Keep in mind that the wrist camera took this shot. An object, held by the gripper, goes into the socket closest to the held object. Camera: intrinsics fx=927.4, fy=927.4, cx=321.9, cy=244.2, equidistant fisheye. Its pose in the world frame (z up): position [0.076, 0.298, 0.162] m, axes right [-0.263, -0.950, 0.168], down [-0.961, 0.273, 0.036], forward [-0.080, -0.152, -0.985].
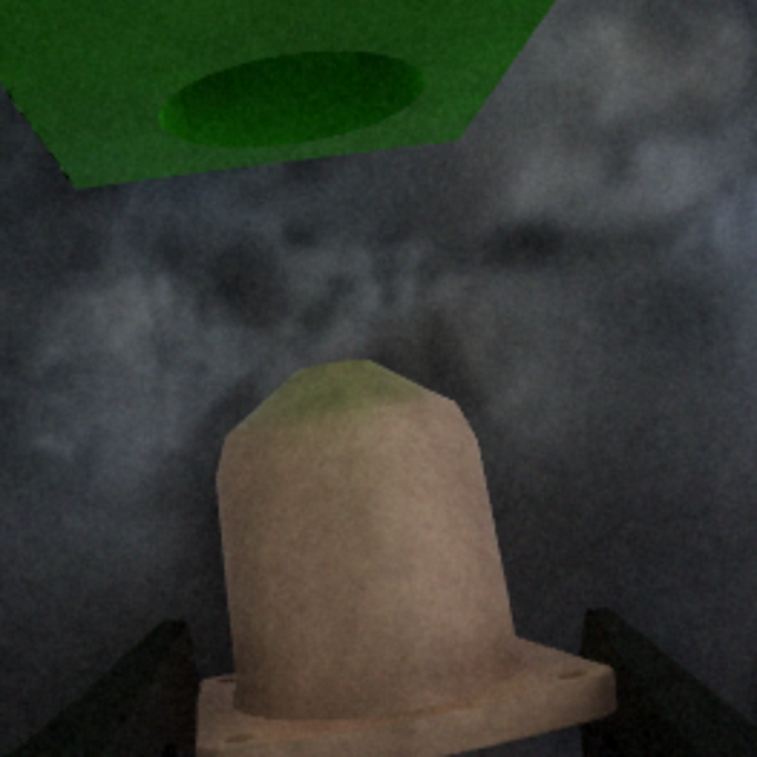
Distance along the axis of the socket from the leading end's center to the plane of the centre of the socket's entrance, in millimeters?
32.0 mm
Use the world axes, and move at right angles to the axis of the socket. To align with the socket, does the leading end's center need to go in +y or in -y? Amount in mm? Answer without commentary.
+y, 0.5 mm
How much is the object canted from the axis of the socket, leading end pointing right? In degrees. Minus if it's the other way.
0
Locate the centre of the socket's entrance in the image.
(292, 105)
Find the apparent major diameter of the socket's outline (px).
269 px
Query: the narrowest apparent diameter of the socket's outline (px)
89 px
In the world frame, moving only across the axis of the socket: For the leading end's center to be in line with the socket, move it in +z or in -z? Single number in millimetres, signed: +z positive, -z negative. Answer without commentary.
2.6
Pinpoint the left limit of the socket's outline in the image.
(161, 125)
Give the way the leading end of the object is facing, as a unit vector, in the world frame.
[0.93, -0.17, -0.33]
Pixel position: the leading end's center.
(333, 368)
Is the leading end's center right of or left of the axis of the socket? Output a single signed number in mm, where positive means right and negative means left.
0.1
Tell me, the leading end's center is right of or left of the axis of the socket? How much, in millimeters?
right, 0.1 mm
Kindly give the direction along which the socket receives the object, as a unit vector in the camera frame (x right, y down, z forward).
[-0.15, -0.97, 0.18]
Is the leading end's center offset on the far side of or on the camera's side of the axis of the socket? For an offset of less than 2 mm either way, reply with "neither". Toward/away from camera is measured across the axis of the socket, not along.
far side
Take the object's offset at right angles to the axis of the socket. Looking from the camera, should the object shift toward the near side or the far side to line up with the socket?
Near side
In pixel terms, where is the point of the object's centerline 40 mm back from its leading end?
(382, 702)
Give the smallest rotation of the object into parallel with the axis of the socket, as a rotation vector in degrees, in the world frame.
[-1, -5, 1]
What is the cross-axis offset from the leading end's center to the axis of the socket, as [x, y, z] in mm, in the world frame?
[0.7, 0.5, 2.6]
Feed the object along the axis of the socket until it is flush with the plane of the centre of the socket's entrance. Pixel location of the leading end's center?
(295, 112)
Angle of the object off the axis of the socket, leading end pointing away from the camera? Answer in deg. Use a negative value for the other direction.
6
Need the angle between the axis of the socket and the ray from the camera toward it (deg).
71°
